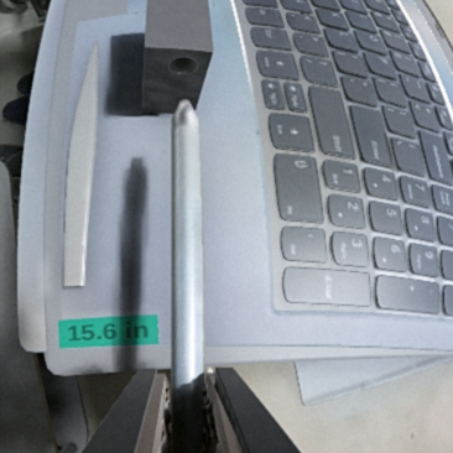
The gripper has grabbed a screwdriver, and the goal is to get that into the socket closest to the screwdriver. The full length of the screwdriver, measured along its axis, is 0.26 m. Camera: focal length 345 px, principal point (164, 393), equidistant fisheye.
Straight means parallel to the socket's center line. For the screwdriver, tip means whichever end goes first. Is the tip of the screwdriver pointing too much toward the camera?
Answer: No

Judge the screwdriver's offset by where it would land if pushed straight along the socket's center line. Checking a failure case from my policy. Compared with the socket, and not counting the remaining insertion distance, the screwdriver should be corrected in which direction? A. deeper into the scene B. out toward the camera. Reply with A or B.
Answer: A

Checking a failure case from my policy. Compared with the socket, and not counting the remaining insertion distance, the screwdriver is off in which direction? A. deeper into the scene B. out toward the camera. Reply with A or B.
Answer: B
